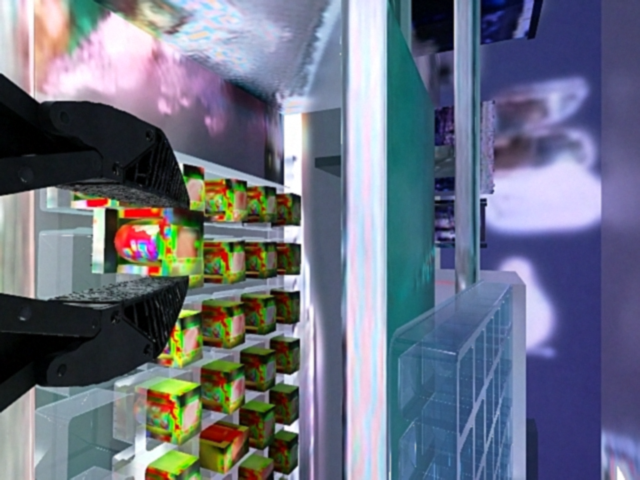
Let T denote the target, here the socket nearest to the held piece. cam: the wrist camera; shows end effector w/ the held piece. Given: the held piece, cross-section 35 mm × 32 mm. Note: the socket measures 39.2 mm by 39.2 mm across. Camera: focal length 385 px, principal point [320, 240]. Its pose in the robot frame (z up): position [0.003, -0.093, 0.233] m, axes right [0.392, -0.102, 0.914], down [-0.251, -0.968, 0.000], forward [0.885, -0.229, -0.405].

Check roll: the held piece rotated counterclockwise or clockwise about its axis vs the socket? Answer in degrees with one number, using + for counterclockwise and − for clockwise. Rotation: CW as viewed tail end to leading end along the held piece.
0.2
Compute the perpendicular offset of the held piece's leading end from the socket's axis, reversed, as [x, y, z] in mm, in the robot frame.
[-1.8, -13.4, 0.0]
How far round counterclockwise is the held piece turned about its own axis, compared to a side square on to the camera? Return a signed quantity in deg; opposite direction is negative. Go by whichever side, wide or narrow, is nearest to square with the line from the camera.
-0.2
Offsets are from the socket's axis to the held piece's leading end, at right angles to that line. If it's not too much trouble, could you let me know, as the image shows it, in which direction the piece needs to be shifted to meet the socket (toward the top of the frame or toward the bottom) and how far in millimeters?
Toward the bottom of the frame, 13.4 mm
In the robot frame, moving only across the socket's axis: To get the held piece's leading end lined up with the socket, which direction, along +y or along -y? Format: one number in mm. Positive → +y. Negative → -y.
-13.4
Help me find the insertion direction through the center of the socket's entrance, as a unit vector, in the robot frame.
[0.00, 0.00, -1.00]
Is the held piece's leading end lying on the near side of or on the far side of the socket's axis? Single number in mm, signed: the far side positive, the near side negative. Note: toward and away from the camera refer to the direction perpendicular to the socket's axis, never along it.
-2.2
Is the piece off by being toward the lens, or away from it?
Toward the lens, 2.2 mm.
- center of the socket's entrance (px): [108, 265]
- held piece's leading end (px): [118, 241]
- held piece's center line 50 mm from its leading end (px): [185, 242]
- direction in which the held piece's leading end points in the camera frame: [-0.89, -0.01, 0.46]
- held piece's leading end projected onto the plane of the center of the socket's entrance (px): [105, 241]
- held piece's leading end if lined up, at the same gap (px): [121, 265]
